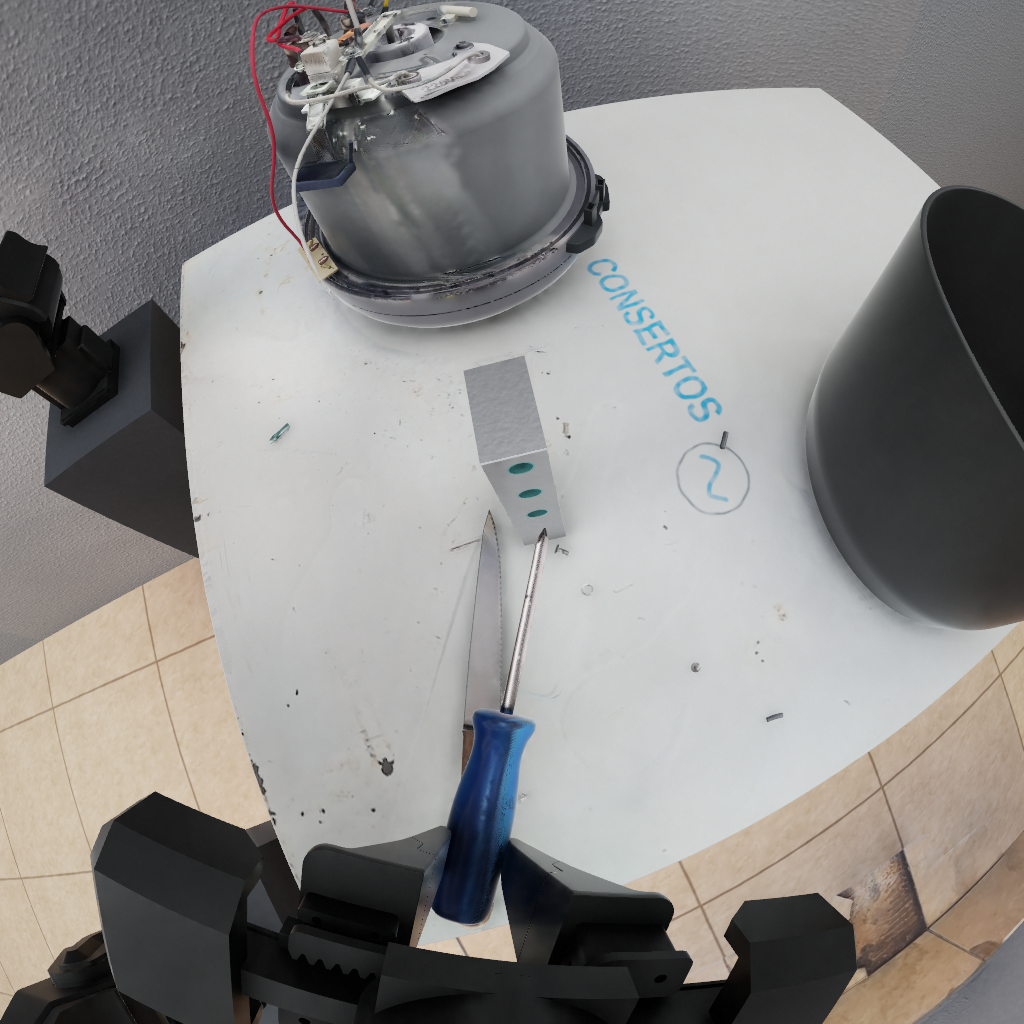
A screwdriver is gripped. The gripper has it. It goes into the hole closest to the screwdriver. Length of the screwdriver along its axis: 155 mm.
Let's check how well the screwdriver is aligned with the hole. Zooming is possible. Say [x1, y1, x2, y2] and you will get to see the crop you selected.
[450, 480, 600, 630]
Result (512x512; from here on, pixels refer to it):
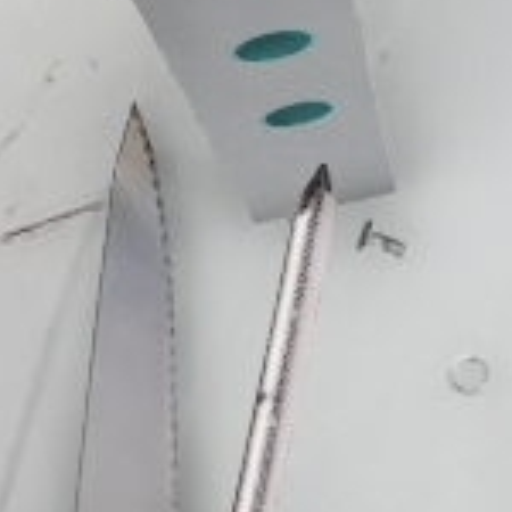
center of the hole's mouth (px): [273, 46]
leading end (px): [324, 165]
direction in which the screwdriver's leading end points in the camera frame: [0.21, -0.94, 0.27]
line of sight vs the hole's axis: 69°

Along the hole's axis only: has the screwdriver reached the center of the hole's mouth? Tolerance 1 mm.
no
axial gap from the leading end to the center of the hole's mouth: 15 mm
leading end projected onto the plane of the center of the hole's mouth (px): [297, 42]
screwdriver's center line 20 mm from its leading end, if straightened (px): [362, 339]

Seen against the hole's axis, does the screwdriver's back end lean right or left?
left

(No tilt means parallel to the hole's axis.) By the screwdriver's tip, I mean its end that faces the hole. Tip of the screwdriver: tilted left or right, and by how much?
Right by 23°

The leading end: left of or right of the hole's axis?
right

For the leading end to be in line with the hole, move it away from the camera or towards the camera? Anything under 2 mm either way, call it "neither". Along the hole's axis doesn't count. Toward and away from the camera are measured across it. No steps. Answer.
neither

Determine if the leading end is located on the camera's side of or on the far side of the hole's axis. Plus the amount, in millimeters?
0 mm
